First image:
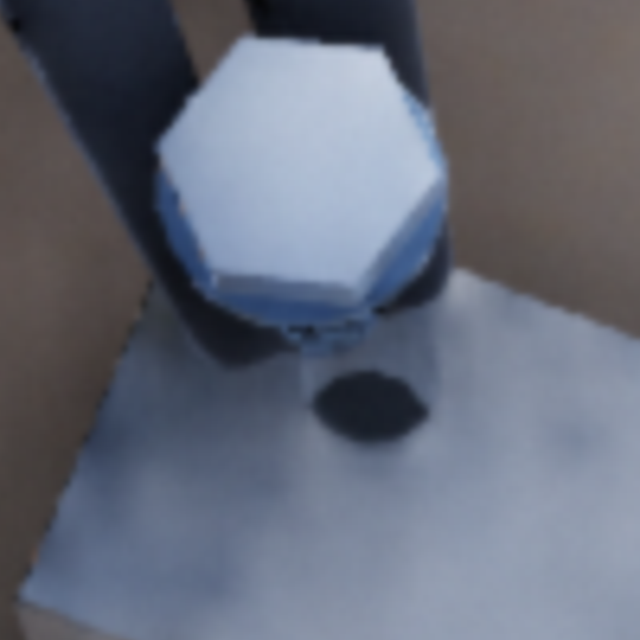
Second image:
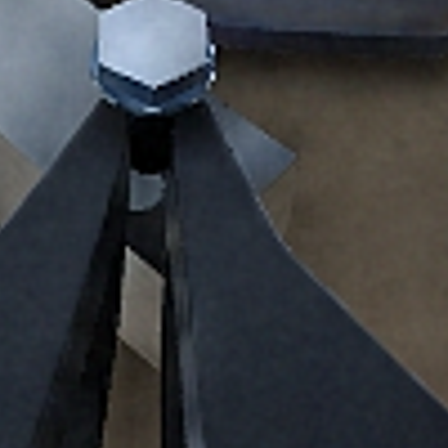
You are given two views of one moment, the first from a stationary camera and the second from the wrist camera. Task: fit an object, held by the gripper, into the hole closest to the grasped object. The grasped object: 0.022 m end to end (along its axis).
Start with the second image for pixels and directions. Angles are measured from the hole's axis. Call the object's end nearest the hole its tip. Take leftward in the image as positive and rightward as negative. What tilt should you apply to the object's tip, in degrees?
-2°

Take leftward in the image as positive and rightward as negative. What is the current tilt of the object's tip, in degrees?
2°

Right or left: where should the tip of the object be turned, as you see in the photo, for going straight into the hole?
right

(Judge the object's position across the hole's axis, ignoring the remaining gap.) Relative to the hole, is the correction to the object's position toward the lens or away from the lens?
Away from the lens

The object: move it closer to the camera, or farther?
Farther

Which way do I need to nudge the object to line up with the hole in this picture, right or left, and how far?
Left, 2 mm

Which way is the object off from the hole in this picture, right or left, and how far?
Right, 2 mm

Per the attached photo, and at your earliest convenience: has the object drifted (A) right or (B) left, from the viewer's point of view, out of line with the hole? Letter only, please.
A

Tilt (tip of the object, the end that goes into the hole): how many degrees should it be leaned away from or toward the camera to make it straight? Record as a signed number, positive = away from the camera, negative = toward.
-2°
